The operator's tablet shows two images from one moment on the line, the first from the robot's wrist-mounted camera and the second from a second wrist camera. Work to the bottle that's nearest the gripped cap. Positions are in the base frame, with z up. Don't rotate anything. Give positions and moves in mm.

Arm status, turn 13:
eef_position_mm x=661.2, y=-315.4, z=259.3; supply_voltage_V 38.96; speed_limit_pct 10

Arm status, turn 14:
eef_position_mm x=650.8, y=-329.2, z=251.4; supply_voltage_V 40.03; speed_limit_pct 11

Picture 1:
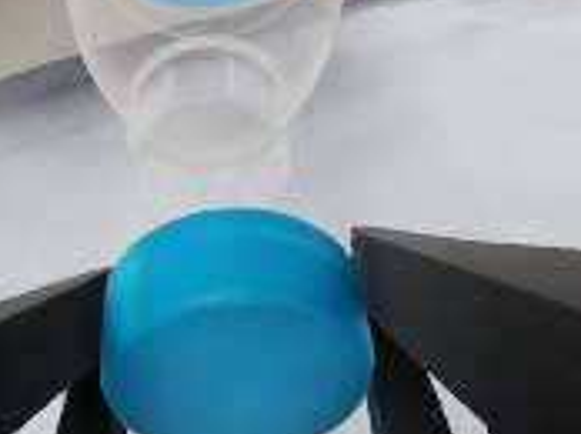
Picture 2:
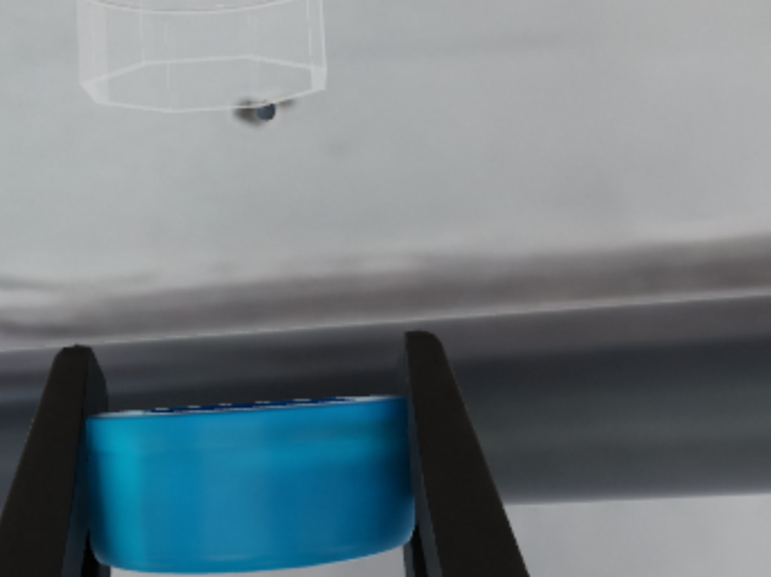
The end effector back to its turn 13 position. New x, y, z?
x=661.2, y=-315.4, z=259.3

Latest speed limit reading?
11%

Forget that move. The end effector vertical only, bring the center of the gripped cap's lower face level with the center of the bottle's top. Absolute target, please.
x=650.8, y=-329.2, z=217.7
